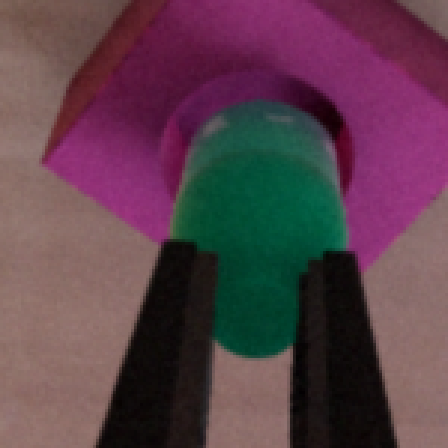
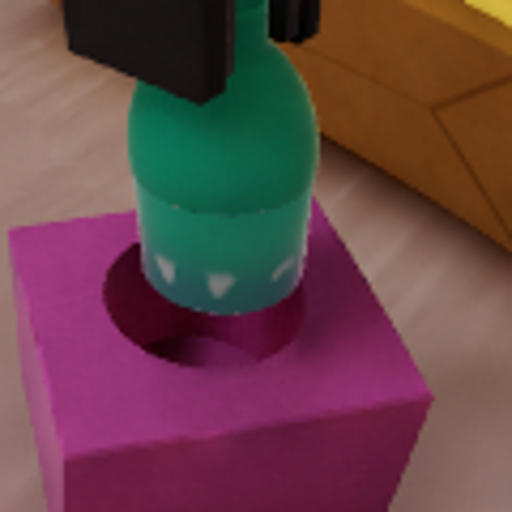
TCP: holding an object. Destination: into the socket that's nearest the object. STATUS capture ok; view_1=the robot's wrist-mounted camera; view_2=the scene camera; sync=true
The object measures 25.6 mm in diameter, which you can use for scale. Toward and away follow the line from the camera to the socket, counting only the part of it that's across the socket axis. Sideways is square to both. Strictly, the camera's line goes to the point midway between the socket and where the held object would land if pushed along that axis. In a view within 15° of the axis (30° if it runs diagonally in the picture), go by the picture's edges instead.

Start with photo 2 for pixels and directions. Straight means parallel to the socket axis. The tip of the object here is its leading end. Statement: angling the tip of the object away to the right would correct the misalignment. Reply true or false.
false

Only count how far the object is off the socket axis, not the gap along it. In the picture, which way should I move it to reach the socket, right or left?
left

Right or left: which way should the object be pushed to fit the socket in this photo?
It should be pushed to the left.

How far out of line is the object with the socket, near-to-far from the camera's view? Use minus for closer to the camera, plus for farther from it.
-2.3 mm

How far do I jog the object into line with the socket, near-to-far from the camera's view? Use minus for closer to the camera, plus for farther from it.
+2.3 mm

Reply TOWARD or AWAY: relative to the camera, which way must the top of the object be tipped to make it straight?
TOWARD

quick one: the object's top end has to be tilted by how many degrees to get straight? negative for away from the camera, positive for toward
+2.4°
